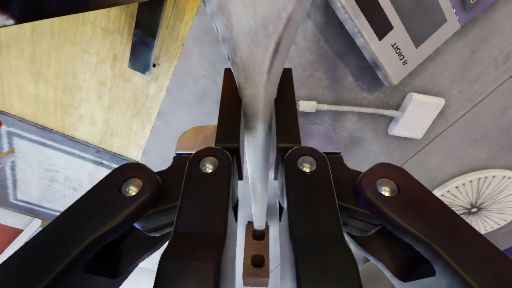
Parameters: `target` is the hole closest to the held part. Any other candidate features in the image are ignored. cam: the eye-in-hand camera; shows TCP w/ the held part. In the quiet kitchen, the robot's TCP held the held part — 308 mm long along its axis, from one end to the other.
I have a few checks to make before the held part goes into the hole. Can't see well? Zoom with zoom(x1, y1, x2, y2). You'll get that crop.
zoom(220, 170, 320, 270)
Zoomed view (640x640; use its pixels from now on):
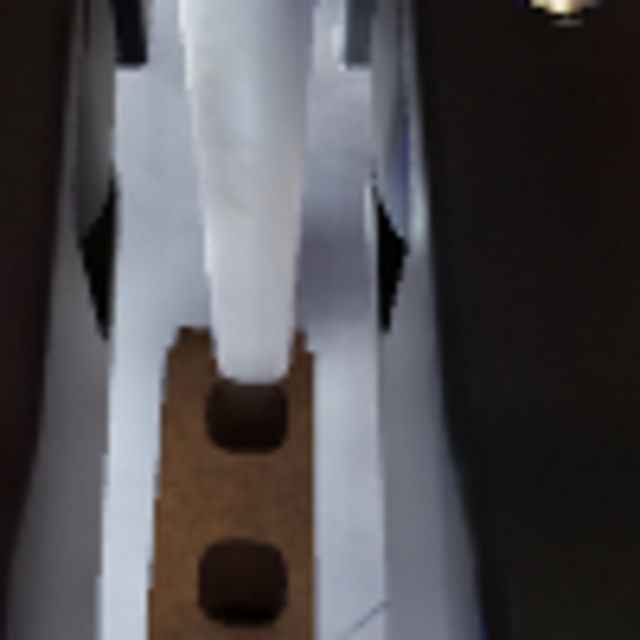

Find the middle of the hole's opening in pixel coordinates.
(247,415)

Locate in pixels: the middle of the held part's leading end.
(253,353)

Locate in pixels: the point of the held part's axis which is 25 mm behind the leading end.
(252,302)

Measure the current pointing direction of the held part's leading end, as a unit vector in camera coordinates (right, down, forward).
[0.02, 0.56, 0.83]

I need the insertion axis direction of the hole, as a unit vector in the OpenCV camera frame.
[0.00, 0.68, 0.73]

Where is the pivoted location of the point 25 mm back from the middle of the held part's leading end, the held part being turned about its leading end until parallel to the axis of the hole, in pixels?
(256,275)

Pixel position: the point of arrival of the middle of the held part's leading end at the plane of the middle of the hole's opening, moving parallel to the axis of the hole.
(252,381)

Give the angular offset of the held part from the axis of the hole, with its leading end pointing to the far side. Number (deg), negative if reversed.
9

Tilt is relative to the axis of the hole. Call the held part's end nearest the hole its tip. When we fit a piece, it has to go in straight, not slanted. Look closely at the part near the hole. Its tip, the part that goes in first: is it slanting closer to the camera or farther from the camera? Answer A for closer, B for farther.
B

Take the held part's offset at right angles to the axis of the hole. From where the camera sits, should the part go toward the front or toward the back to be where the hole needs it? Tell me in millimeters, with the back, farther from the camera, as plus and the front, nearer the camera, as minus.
-5.3 mm

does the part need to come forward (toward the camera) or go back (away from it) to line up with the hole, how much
forward, 5.3 mm

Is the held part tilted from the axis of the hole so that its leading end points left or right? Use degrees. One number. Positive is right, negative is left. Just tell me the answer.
1

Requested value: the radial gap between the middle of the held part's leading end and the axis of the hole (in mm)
5.3
